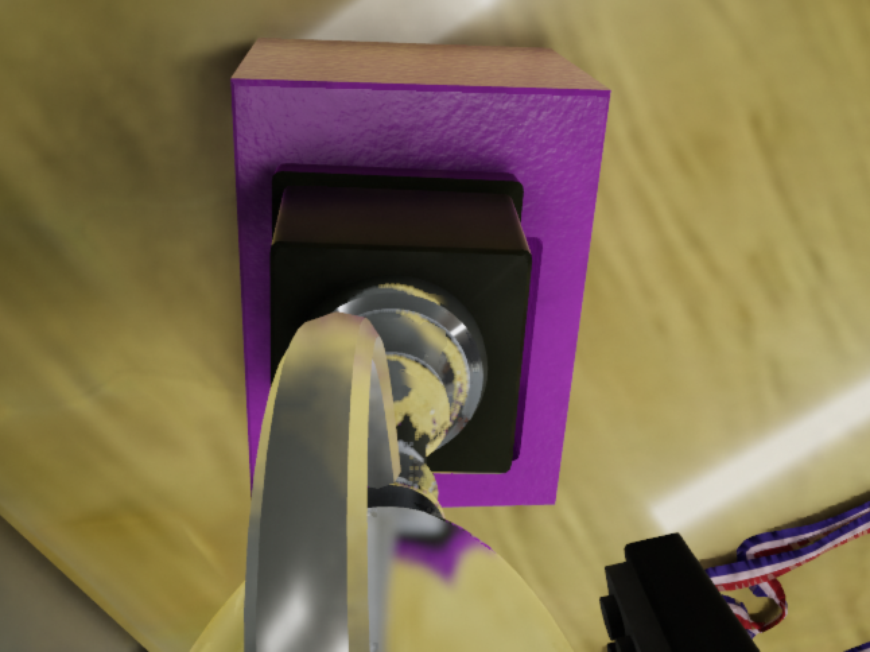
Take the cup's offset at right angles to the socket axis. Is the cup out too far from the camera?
No
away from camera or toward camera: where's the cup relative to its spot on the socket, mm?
toward camera, 18.9 mm
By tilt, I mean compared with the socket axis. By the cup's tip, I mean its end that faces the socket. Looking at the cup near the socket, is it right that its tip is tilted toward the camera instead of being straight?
No
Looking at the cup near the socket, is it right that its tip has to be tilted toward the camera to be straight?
Yes
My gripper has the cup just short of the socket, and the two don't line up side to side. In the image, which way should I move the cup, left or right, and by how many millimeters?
Right, 2.4 mm
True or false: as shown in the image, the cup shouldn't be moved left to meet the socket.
True
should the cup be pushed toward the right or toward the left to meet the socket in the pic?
toward the right
